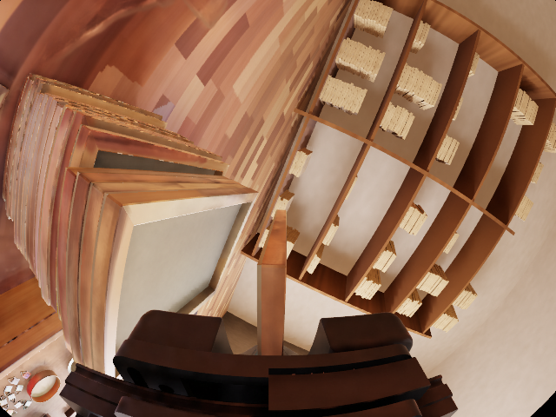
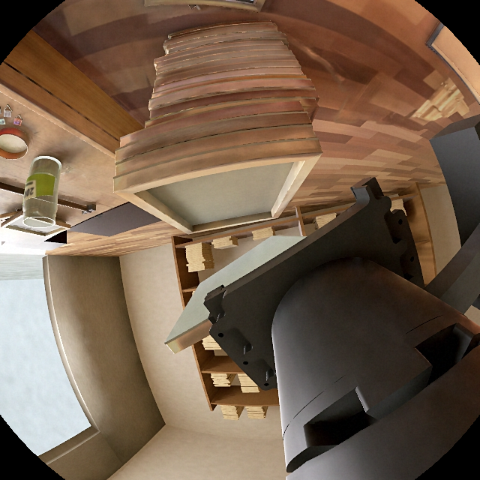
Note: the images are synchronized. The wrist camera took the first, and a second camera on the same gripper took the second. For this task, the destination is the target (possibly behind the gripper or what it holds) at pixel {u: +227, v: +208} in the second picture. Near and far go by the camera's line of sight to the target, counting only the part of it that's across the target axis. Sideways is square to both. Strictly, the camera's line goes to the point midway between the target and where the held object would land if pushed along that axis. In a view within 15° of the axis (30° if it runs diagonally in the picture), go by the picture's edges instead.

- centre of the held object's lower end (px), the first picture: (270, 302)
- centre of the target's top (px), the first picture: (193, 274)
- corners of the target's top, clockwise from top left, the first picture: (118, 204), (259, 191), (216, 293), (106, 393)
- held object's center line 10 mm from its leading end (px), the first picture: (280, 302)
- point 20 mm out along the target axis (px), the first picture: (211, 285)
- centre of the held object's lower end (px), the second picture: (238, 270)
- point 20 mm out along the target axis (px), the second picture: (230, 224)
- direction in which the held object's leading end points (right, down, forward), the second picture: [-0.55, -0.83, -0.05]
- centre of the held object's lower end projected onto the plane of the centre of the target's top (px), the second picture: (228, 214)
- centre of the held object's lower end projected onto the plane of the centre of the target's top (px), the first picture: (205, 267)

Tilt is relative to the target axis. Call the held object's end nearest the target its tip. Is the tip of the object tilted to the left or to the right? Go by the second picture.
The tip is tilted to the left.

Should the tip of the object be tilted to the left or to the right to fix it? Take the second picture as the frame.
The tip should be tilted to the right.

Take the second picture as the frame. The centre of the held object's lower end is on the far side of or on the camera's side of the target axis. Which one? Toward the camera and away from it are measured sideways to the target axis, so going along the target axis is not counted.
far side

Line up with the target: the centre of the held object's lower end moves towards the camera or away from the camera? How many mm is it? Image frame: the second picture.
towards, 26.8 mm

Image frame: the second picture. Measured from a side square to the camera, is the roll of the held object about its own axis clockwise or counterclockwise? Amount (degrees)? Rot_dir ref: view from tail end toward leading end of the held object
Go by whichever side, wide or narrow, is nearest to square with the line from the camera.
counterclockwise, 3 degrees

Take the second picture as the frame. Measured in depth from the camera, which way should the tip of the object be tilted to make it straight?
Away from the camera

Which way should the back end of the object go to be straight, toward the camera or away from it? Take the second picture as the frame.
Toward the camera, by 9°.
